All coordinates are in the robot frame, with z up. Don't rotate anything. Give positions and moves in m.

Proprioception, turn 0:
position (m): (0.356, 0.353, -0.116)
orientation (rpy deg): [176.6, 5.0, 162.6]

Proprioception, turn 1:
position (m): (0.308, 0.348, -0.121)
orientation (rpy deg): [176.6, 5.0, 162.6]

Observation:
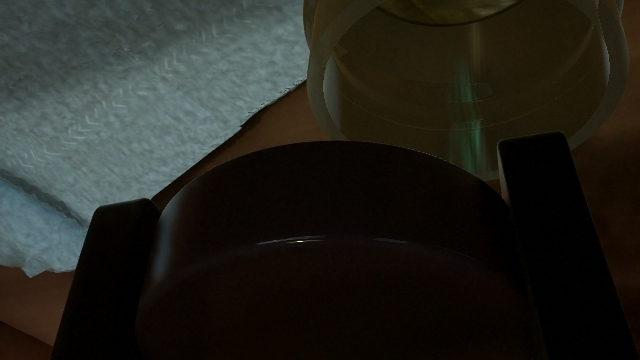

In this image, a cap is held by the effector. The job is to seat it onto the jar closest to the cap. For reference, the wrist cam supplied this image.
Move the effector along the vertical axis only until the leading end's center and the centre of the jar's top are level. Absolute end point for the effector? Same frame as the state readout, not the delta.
(0.308, 0.348, -0.140)
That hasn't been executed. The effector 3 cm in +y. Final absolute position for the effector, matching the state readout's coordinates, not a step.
(0.308, 0.378, -0.121)
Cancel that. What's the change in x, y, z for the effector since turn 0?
(-0.048, -0.005, -0.005)
